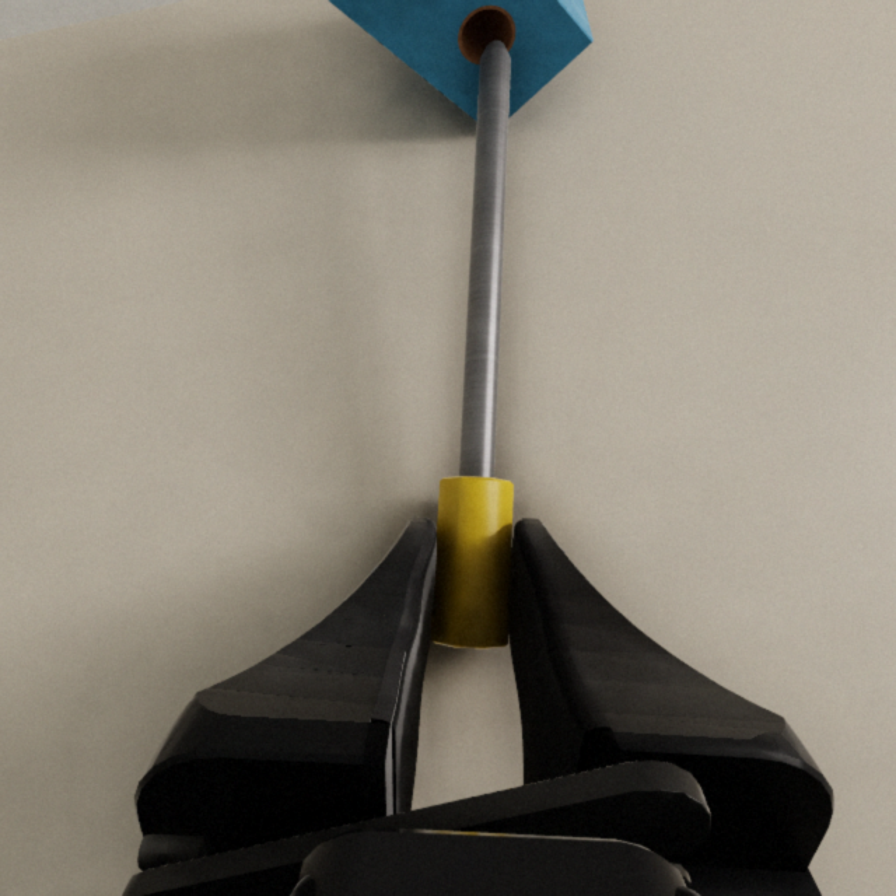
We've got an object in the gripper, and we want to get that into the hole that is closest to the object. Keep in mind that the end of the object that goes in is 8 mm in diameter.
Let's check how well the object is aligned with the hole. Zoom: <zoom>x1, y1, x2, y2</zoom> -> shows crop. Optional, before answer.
<zoom>370, 0, 580, 210</zoom>
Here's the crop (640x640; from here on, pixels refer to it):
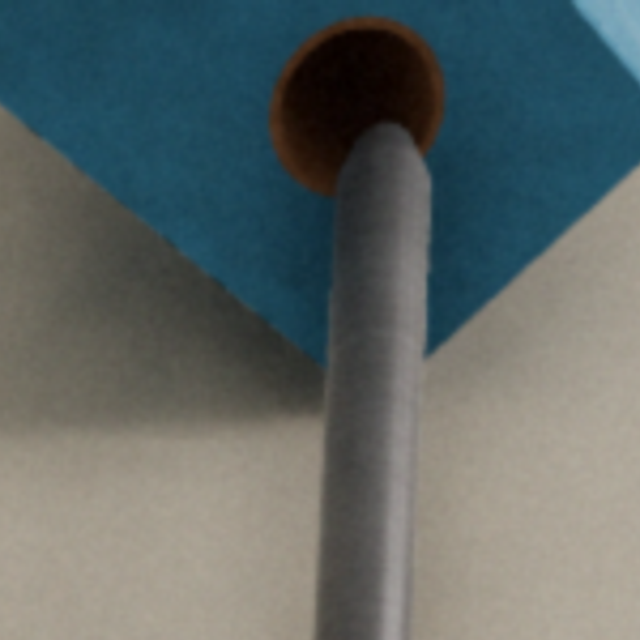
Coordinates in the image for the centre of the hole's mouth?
(357, 111)
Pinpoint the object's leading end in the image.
(385, 146)
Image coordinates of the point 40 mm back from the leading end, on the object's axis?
(366, 565)
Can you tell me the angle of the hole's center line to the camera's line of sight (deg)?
35 degrees
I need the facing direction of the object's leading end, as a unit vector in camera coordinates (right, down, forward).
[0.05, -0.98, 0.19]
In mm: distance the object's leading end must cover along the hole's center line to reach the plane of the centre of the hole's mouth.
4.4 mm
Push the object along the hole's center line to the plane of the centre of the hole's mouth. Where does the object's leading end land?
(378, 110)
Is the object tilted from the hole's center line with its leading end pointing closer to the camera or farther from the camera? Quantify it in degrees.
Closer, 6 degrees
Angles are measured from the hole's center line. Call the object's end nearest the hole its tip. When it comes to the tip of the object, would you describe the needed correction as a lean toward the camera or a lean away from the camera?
Away
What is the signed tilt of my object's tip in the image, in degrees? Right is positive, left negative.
10°
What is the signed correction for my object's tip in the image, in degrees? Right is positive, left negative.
-10°
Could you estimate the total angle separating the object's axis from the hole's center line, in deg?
12 degrees
